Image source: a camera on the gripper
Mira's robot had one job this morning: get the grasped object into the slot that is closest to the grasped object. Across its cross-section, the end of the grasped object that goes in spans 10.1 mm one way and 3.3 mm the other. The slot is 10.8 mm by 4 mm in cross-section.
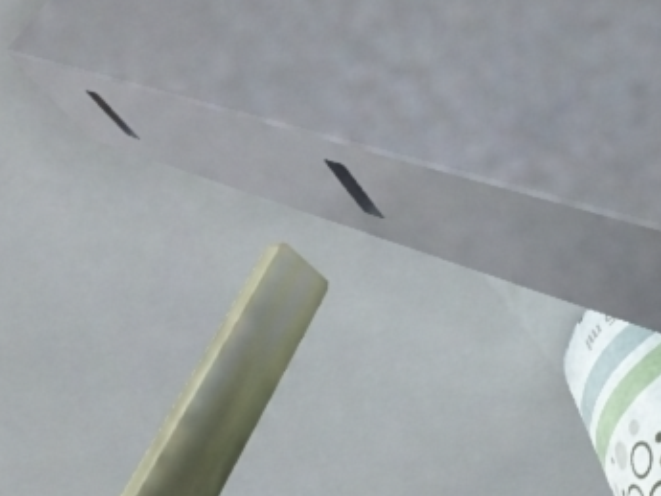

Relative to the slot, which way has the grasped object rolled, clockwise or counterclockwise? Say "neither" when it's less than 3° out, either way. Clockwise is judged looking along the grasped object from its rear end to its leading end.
counterclockwise
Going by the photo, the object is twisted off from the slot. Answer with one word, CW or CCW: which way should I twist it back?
CW
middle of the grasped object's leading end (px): (300, 262)
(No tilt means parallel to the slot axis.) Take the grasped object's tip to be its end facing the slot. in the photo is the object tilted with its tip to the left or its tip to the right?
left
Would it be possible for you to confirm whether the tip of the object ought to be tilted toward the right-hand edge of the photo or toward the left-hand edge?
It ought to be tilted toward the right-hand edge.
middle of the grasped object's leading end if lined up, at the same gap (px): (308, 251)
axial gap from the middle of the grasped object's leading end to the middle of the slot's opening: 10 mm
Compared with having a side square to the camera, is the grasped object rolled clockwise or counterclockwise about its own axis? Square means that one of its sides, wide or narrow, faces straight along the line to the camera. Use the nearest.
clockwise
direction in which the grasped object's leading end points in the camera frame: [0.43, -0.83, 0.36]
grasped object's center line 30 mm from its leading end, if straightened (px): (155, 459)
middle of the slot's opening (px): (354, 189)
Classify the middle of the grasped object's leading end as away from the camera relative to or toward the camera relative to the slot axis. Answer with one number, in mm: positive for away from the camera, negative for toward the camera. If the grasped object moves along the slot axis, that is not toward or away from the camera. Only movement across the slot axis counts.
7
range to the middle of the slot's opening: 14.1 cm
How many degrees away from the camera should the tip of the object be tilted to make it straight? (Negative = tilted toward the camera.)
-8°
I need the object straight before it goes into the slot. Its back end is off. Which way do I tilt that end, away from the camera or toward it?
Away from the camera.
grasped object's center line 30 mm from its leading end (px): (183, 472)
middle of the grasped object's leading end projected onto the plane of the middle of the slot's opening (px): (344, 202)
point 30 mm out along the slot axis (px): (207, 388)
